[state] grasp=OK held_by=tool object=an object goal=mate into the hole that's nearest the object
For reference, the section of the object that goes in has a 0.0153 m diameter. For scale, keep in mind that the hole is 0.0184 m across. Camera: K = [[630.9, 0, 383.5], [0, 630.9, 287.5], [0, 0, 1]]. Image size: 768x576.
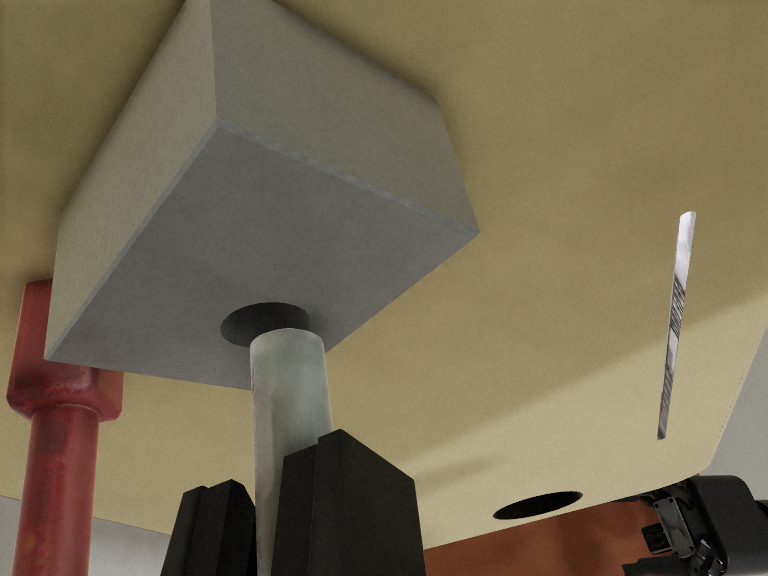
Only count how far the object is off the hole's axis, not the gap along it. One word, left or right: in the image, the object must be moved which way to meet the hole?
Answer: left

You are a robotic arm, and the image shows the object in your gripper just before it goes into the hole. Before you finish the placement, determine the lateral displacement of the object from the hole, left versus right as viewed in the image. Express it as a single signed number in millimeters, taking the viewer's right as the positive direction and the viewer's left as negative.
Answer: +3.8 mm

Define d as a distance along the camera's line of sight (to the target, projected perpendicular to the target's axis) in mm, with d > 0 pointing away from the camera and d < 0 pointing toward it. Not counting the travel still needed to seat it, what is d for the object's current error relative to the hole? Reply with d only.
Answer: 2.0

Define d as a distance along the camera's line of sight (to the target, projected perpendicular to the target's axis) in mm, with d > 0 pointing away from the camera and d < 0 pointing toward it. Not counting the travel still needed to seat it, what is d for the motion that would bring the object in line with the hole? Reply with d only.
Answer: -2.0

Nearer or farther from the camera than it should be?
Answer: farther

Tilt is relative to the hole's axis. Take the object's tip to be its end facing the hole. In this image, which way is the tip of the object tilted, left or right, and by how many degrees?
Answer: Right, 3 degrees
